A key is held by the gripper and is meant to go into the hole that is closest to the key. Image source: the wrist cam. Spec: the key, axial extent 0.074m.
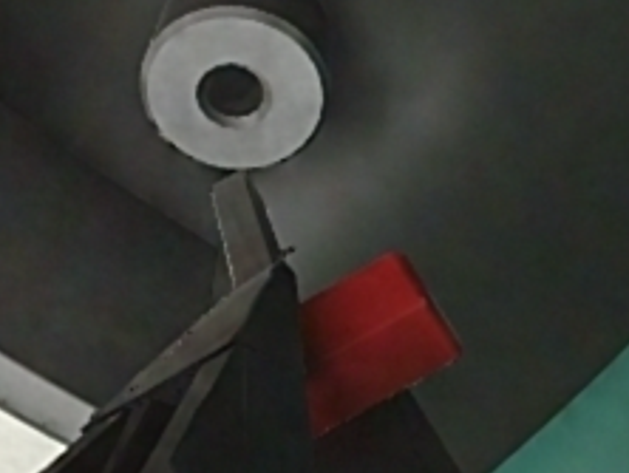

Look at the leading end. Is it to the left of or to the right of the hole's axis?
Right

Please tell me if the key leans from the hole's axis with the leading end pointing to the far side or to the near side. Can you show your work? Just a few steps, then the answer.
Leading end at (235, 190)
30 mm back along its center line: (256, 260)
If it were straight, that would be at (222, 286)
The difference has a component of 26.4 px to the near side
At about 4.07 px/mm, that's 26.4 / 4.07 = 6.5 mm
Its rear end leans asin(6.5 / 30) = 13° that way, so its leading end points to the far side
Answer: Far side

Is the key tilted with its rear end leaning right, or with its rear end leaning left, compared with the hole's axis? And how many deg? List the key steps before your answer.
Leading end at (235, 190)
30 mm back along its center line: (256, 260)
If it were straight, that would be at (222, 286)
The difference has a component of 29.6 px right
At about 5.66 px/mm, that's 29.6 / 5.66 = 5.2 mm
Its rear end leans asin(5.2 / 30) = 10° that way, so its leading end points left
Answer: Right, 10°

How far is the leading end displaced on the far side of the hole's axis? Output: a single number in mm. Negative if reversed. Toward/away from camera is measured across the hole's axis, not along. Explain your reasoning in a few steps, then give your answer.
Leading end at (235, 190), hole at (234, 96)
Gap along the axis ≈ 26.1 mm
Pushed straight in, it lands at (244, 125)
Its miss has a component of 26.6 px to the far side
Scale that way ≈ 3.67 px/mm
Offset = 26.6 / 3.67 = 7.2 mm
Answer: 7.2

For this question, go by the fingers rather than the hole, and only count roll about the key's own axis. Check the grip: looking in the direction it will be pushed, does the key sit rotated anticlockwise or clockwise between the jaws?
It sits rotated clockwise between the jaws.
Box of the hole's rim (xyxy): [198, 65, 269, 126]
